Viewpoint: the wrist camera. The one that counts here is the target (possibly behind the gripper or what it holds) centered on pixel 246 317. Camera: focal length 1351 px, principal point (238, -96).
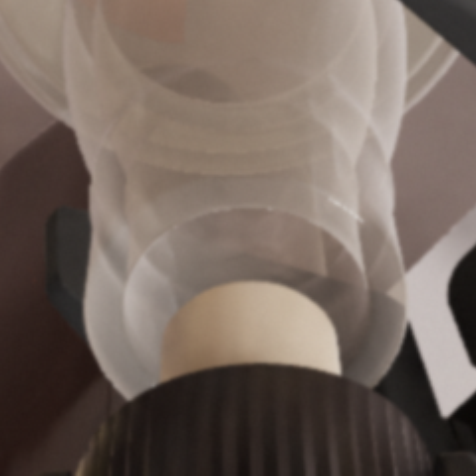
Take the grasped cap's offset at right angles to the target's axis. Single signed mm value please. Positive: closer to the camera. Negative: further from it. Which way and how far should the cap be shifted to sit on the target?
-2
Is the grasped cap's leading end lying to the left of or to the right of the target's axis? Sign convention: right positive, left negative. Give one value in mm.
0
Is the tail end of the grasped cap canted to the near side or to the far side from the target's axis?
Far side
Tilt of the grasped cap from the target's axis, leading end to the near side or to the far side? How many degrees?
Near side, 8°
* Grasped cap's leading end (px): (248, 339)
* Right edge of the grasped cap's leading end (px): (336, 335)
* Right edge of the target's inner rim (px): (372, 311)
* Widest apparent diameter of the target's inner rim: 249 px
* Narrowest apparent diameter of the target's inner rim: 203 px
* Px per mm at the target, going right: 10.9
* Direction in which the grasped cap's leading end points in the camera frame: [-0.03, -0.48, 0.87]
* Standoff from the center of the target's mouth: 5 mm
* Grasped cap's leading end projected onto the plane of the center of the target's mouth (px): (246, 302)
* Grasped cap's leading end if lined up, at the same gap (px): (248, 354)
